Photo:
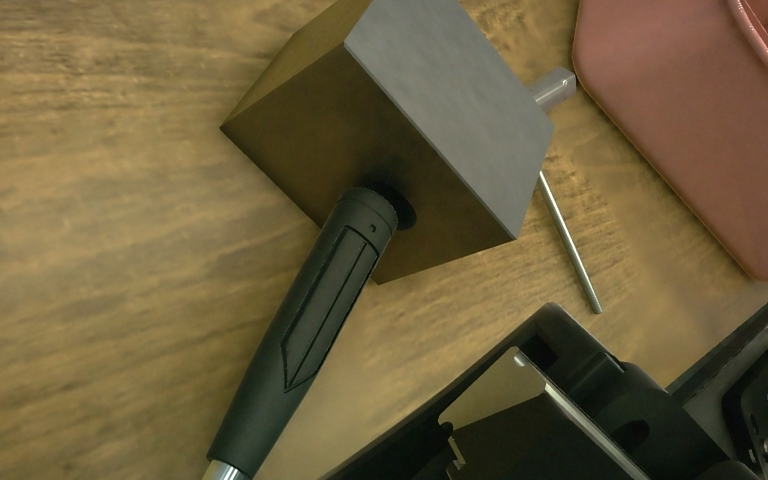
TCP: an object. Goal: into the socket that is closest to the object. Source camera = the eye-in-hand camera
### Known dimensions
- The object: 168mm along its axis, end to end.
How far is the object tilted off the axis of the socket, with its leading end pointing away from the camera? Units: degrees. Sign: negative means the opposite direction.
-7
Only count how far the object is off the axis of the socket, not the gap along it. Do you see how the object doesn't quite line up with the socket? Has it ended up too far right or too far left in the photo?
It's ended up too far left.
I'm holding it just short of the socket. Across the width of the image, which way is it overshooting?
To the left.
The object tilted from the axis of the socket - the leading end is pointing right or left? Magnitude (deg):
Right, 1°
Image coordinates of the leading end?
(372, 204)
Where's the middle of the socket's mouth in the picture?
(387, 206)
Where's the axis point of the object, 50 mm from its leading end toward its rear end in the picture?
(292, 350)
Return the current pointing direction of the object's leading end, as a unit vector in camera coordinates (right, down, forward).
[0.40, -0.76, 0.52]
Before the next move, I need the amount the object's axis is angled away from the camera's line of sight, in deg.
57°
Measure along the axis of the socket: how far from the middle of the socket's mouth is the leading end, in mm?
2.0 mm
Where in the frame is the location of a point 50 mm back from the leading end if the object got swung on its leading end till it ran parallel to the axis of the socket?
(299, 342)
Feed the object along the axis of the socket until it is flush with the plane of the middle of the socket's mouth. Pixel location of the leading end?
(375, 199)
